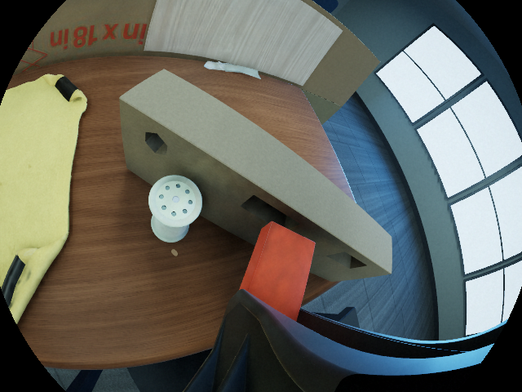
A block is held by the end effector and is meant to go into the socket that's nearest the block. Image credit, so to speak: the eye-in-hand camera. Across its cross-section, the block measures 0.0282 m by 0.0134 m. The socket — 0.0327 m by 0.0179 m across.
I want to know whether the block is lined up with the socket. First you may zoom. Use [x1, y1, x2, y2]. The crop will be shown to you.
[210, 130, 410, 330]
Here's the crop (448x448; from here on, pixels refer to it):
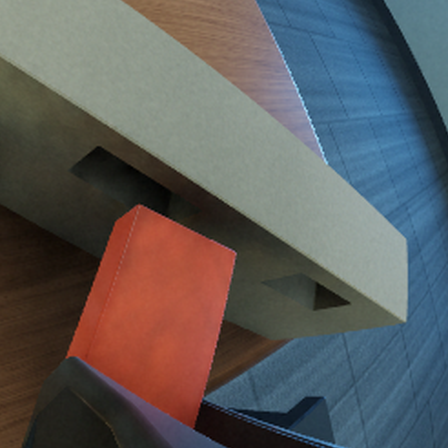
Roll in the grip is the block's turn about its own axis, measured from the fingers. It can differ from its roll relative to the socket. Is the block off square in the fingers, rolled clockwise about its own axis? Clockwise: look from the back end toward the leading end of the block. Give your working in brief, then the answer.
Across its leading end, its midline runs from (126, 211) to (221, 258)
Square in the fingers, that would run from (128, 210) to (218, 259)
So it's rolled about 5° anticlockwise
Final answer: No
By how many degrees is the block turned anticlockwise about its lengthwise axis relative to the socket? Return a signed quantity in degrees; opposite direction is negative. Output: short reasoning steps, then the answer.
Across its leading end, its midline runs from (126, 211) to (221, 258)
Matched to the socket, that would run from (130, 209) to (216, 259)
So it's rolled about 8° anticlockwise
Final answer: +8
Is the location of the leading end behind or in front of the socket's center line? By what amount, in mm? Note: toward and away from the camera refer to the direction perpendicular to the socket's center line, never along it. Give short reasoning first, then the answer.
Leading end at (176, 236), socket at (134, 190)
Gap along the axis ≈ 9.7 mm
Pushed straight in, it lands at (184, 203)
Its miss has a component of 2.5 px toward the viewer
Scale that way ≈ 1.93 px/mm
Offset = 2.5 / 1.93 = 1.3 mm
Final answer: In front, 1.3 mm
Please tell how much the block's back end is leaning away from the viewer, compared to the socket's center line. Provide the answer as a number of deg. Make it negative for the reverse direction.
0
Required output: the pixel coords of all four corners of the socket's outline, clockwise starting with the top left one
(67, 170), (98, 145), (203, 210), (162, 227)
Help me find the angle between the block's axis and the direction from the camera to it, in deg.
65 degrees
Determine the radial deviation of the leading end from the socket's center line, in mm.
13.5 mm
